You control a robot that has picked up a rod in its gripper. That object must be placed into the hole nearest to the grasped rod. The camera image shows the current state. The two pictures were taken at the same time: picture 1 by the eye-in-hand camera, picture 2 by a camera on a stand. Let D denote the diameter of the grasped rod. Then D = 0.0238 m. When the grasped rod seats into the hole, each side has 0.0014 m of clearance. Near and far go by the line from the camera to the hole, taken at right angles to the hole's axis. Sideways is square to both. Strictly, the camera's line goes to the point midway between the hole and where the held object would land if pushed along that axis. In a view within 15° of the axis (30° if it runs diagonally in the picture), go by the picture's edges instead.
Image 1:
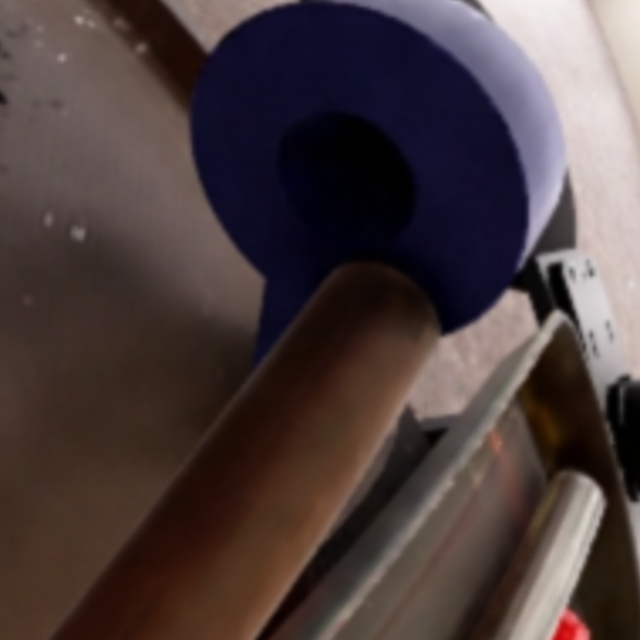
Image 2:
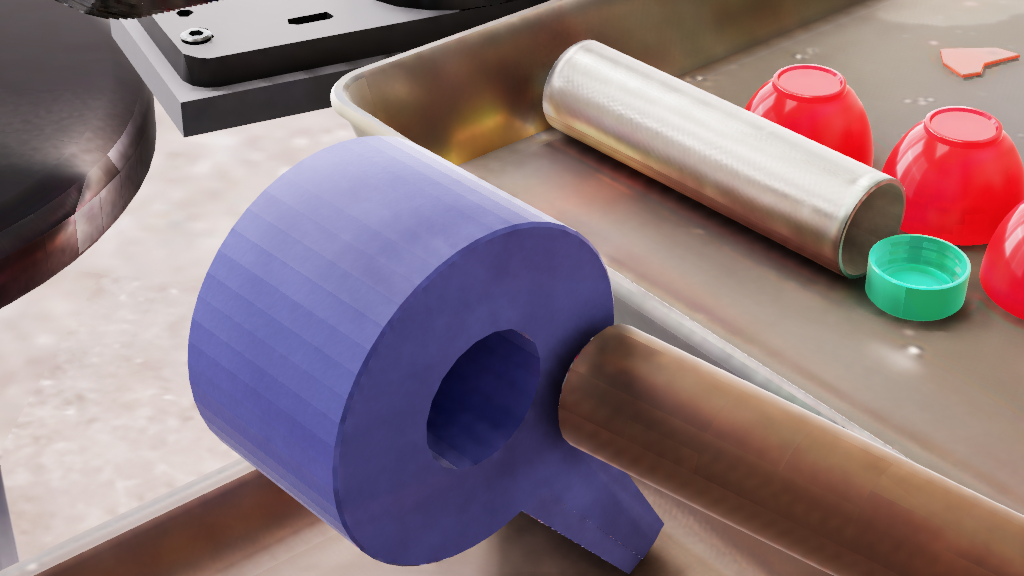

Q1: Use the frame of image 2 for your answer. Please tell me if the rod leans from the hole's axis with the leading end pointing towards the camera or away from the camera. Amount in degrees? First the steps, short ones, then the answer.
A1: Leading end at [594, 382]
50 mm back along its center line: [829, 497]
If it were straight, that would be at [814, 517]
The difference has a component of 2.7 px away from the camera
At about 2.52 px/mm, that's 2.7 / 2.52 = 1.1 mm
Its tail end leans asin(1.1 / 50) = 1° that way, so its leading end points towards the camera
Answer: towards, 1°
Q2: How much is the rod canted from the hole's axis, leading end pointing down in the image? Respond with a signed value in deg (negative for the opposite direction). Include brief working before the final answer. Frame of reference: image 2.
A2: Leading end at [594, 382]
50 mm back along its center line: [829, 497]
If it were straight, that would be at [814, 517]
The difference has a component of 25.0 px up in the image
At about 6.09 px/mm, that's 25.0 / 6.09 = 4.1 mm
Its tail end leans asin(4.1 / 50) = 5° that way, so its leading end points down in the image
Answer: +5
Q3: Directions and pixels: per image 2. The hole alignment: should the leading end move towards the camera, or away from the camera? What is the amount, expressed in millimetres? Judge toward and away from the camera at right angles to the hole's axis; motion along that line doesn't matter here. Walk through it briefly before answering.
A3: Image 2: leading end at [594, 382], hole at [484, 399]
Image 1: leading end at [381, 314], hole at [344, 181]
Let g be the gap along the axis, d the offset away from image 2's camera, and s the offset downward in image 2
s ≈ -13.0 mm
In image 2 it looks 14.9 mm out along the axis: 0.82 g + 0.57 d + 0.02 s = 14.9
In image 1 it looks 23.4 mm across the axis (down is positive): 0.6 d - 0.8 s = 23.4
Solving: g = 3.4 mm, d = 21.7 mm
Answer: towards, 21.7 mm
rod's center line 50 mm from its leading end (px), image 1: [261, 490]
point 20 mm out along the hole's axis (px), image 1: [291, 220]
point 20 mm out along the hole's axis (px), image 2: [567, 454]
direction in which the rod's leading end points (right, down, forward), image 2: [-0.75, -0.35, 0.57]
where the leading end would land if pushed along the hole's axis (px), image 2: [581, 374]
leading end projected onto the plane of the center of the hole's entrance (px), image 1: [388, 307]
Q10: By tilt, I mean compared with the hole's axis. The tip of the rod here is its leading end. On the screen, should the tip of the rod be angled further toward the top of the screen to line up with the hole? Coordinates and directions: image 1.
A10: No
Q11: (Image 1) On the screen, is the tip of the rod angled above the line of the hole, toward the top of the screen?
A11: Yes
